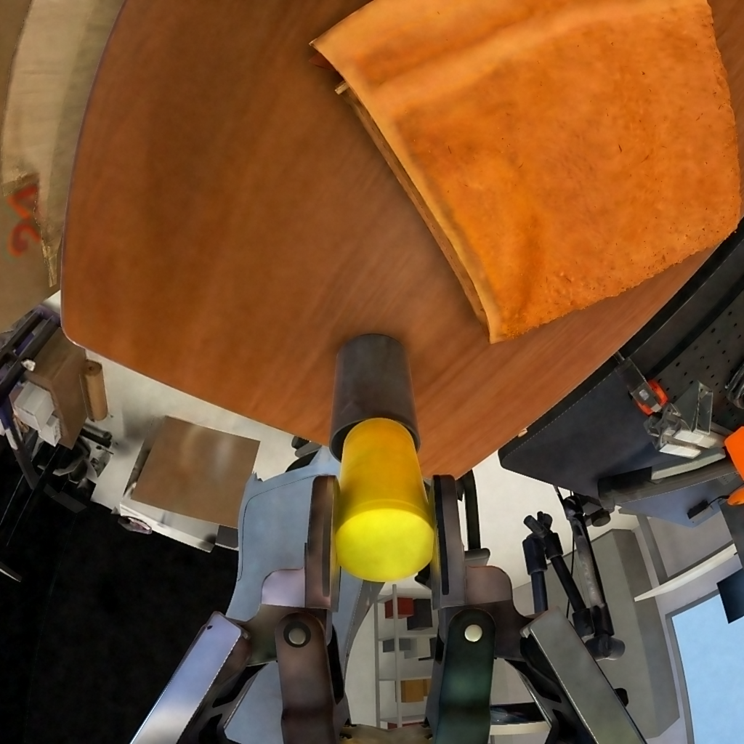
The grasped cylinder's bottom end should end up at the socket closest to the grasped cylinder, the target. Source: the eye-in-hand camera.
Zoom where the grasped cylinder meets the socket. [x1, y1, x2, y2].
[200, 330, 570, 700]
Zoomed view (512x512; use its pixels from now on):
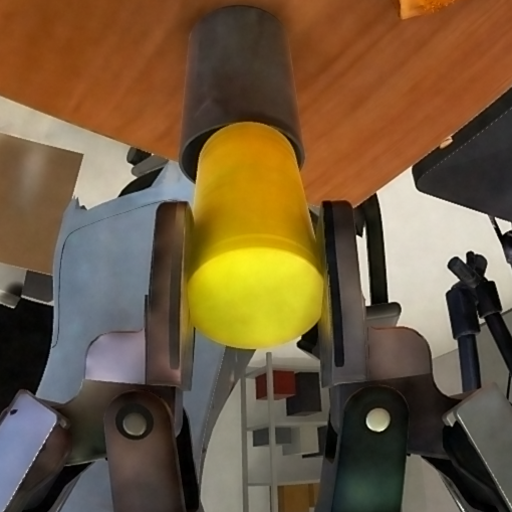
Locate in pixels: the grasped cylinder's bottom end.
(247, 166)
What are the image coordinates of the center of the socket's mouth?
(241, 162)
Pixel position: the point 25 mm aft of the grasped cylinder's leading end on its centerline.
(250, 212)
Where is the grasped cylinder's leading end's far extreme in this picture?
(248, 206)
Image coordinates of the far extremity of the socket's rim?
(242, 194)
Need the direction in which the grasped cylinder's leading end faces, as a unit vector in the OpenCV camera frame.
[-0.01, -0.29, 0.96]
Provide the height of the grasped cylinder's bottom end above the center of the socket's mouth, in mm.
14
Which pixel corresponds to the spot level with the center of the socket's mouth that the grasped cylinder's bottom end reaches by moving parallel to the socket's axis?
(246, 129)
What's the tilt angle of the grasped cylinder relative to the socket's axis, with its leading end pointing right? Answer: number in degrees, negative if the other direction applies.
-0.6
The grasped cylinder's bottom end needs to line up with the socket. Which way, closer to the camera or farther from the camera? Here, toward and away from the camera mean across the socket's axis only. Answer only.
farther
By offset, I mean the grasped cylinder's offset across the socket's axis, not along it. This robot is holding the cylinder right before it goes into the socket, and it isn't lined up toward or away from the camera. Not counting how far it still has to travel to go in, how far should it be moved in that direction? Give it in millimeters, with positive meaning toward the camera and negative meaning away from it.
-18 mm
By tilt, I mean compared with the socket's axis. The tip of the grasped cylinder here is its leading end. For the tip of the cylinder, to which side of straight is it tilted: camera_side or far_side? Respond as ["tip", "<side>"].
["tip", "far_side"]
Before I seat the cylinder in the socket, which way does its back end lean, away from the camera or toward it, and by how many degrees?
Toward the camera, by 26.2 degrees.
